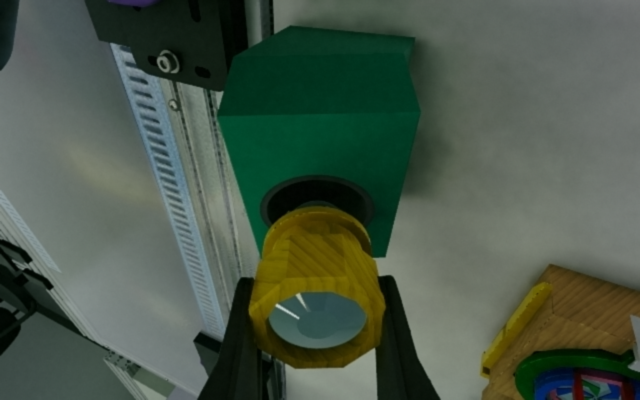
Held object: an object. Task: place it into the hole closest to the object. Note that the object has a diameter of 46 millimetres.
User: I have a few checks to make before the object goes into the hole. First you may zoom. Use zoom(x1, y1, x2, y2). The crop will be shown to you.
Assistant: zoom(210, 50, 510, 350)
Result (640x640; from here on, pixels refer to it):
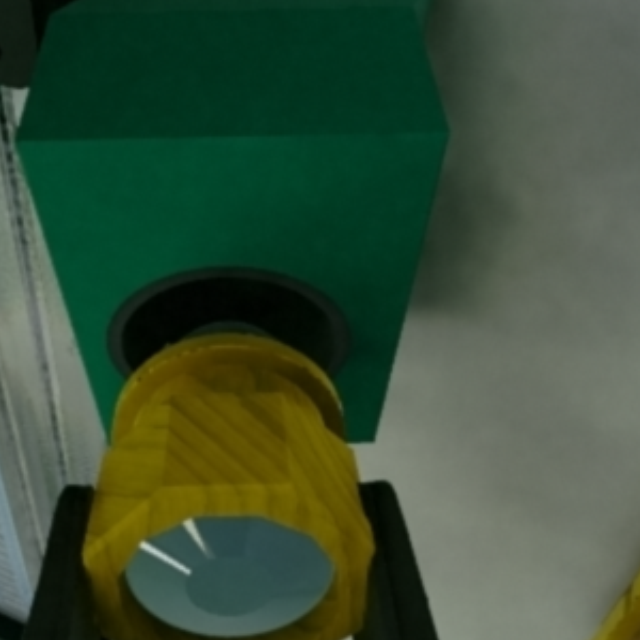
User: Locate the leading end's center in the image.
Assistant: (228, 370)
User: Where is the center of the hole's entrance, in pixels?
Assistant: (228, 349)
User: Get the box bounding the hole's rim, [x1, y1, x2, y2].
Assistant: [121, 277, 336, 406]
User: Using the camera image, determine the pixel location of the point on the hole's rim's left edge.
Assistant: (121, 349)
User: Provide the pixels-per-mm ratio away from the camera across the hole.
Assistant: 2.6
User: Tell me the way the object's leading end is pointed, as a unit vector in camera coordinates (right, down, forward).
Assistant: [-0.01, -0.51, 0.86]
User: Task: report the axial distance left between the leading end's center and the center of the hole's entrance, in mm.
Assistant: 6 mm
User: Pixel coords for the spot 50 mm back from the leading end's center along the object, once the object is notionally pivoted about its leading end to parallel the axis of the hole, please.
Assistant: (227, 592)
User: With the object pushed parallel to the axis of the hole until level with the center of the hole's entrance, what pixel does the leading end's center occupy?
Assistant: (228, 349)
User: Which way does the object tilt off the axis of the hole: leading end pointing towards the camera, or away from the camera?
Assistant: Away
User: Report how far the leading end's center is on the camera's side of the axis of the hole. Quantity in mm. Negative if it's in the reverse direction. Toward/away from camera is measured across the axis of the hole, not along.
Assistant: 0
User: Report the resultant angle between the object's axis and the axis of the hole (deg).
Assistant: 20.7 degrees
